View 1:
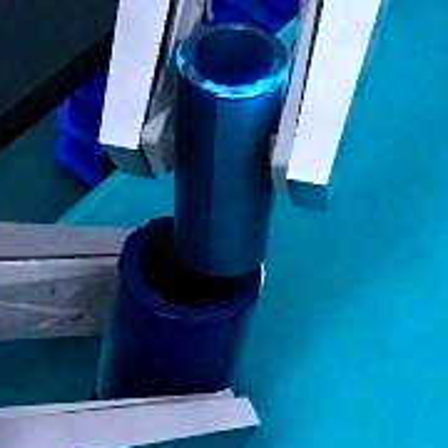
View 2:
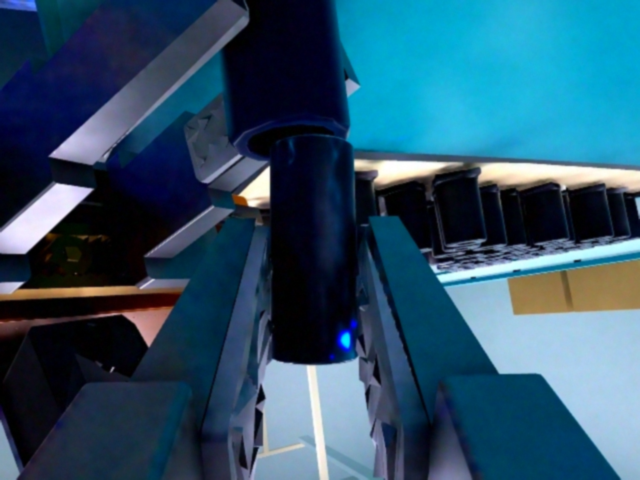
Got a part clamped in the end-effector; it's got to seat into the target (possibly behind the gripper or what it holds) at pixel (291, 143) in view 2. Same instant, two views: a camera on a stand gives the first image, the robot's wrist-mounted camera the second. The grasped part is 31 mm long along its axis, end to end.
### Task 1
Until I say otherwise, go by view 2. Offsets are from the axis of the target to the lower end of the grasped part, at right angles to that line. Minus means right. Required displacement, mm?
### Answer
3 mm
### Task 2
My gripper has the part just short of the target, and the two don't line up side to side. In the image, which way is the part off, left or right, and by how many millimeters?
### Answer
Right, 3 mm
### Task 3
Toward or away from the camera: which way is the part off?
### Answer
Toward the camera
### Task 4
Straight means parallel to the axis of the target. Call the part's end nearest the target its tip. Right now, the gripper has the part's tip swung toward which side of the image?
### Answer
Right
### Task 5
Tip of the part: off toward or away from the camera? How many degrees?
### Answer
Toward, 2°
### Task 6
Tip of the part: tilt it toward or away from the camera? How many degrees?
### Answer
Away, 2°
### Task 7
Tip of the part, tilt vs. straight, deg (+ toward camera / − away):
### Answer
2°
